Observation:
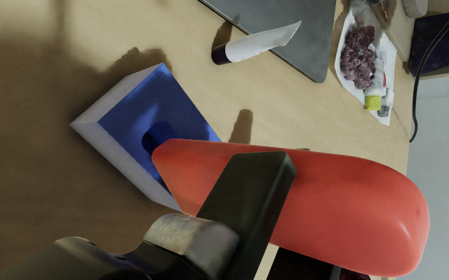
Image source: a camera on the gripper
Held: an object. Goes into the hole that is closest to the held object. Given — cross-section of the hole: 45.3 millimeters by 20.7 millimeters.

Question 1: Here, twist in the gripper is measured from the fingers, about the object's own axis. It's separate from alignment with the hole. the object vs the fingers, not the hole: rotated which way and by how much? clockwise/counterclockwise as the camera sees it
clockwise, 14°
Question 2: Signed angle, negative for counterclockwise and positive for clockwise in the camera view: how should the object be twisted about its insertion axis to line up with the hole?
-13°
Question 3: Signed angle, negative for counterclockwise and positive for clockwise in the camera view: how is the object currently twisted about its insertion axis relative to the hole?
13°
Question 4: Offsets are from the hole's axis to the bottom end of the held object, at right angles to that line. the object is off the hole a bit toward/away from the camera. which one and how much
toward, 1.6 mm
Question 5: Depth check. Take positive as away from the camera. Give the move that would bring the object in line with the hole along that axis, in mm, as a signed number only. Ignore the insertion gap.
+1.6
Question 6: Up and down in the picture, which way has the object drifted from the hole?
Down
